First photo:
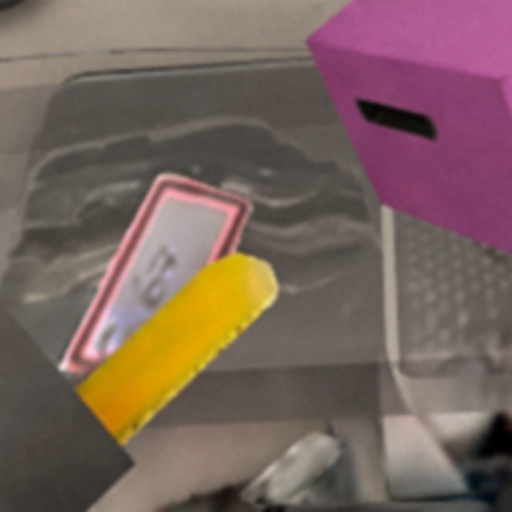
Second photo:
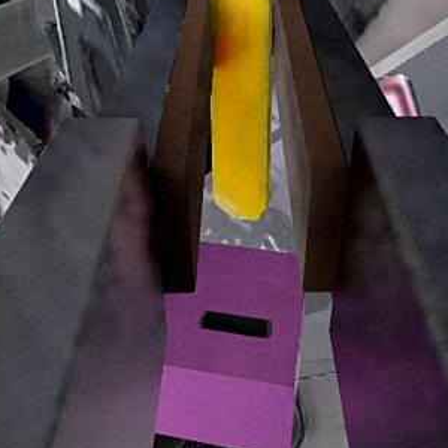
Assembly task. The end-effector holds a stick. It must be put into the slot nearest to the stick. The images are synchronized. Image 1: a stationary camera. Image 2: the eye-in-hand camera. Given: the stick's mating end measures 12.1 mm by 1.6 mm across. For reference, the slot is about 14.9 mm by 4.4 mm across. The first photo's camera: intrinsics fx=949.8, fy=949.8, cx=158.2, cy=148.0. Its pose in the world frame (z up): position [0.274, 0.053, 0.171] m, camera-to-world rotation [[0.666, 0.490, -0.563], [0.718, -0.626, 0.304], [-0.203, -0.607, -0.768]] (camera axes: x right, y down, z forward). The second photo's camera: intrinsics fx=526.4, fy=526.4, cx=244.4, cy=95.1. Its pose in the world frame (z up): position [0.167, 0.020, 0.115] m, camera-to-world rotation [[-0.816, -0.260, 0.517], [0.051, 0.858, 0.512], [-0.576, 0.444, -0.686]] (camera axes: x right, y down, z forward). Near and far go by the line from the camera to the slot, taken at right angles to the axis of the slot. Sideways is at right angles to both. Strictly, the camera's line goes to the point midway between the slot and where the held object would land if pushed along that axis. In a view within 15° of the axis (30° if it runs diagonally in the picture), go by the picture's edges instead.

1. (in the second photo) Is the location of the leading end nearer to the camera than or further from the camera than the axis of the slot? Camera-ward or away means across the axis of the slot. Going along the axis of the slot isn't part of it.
Further
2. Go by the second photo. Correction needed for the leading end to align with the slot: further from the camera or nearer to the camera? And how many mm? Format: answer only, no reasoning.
3.7 mm nearer
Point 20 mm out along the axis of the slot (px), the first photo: (299, 202)
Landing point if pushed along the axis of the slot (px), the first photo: (400, 138)
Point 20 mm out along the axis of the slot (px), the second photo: (232, 263)
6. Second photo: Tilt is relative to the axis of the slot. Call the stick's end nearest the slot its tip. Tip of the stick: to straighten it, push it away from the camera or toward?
Away
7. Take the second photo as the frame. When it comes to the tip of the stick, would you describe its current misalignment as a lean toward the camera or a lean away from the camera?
Toward
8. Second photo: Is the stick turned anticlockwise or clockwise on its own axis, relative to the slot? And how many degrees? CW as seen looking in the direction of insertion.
15 degrees clockwise
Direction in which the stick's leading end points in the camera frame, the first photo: [0.73, -0.63, 0.26]
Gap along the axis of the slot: 28.6 mm
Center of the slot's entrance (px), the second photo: (235, 324)
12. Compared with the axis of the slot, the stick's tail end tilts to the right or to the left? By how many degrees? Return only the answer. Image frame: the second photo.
1 degree right
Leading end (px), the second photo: (239, 218)
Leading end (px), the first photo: (264, 260)
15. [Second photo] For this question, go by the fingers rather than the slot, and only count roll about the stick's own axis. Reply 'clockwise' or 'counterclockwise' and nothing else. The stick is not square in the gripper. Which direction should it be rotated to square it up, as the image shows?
counterclockwise
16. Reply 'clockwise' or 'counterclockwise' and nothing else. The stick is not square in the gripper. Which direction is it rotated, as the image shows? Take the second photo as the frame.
clockwise
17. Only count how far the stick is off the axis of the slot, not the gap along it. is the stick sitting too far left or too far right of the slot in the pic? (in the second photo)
too far right
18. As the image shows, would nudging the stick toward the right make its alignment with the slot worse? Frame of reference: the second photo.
Yes
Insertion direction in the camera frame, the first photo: [0.74, -0.61, 0.28]
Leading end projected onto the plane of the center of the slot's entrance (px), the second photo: (242, 309)
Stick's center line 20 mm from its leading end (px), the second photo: (238, 136)
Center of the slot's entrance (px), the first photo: (395, 118)
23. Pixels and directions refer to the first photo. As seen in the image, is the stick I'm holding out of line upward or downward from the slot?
downward
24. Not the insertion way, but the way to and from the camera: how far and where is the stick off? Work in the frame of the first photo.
3.0 mm too far from the camera
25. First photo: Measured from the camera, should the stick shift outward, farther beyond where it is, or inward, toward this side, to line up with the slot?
Inward
